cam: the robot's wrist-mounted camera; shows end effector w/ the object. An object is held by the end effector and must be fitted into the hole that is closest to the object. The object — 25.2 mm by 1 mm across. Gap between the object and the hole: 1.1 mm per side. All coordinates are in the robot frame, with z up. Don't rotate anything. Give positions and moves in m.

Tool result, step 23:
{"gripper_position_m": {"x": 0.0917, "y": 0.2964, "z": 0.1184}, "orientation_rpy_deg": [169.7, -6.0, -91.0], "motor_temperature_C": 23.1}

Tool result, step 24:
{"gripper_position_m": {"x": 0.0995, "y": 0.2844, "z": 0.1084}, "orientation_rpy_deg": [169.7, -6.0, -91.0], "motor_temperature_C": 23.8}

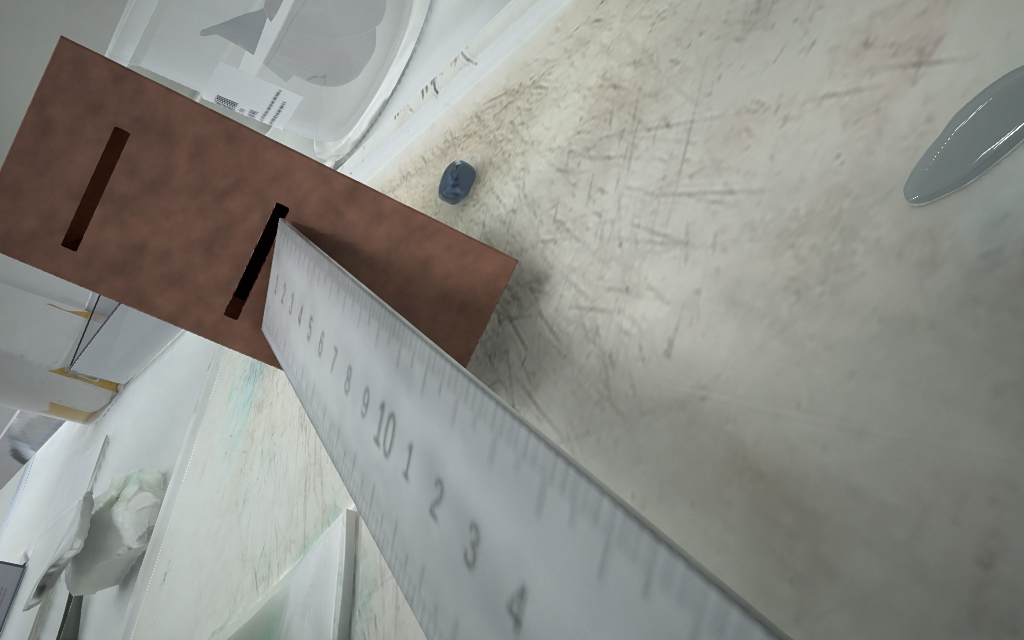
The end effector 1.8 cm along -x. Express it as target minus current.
{"x": -0.0180, "y": 0.0000, "z": 0.0000}
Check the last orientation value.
[169.7, -6.0, -91.0]
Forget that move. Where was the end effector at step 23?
{"x": 0.0917, "y": 0.2964, "z": 0.1184}
